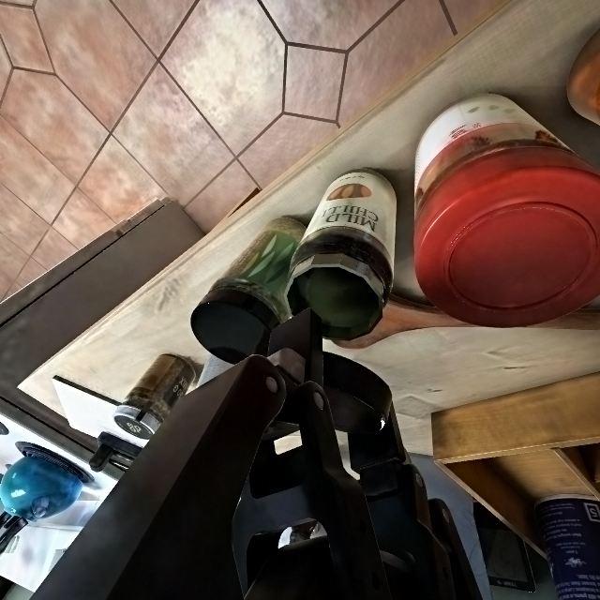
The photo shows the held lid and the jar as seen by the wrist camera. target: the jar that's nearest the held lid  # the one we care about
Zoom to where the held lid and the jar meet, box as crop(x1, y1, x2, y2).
crop(230, 170, 480, 420)
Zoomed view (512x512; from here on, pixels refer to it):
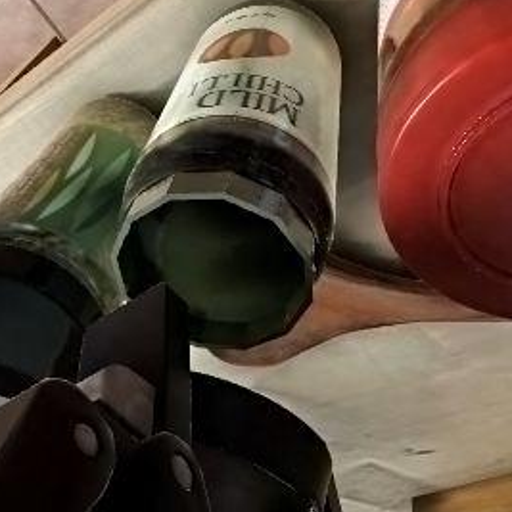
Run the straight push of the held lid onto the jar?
No. Swing the held lid's tail end 5° right and 12° toward the camera, pivoting on its leading end. Move the held lid 7.9 mm left and 22.2 mm toward the camera. Then push it straight on.
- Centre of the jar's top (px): (209, 278)
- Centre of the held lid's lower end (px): (210, 433)
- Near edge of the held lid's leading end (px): (224, 377)
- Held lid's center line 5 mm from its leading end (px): (203, 455)
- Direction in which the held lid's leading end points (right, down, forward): [0.34, -0.74, 0.57]
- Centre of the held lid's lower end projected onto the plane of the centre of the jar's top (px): (227, 357)
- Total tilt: 13°
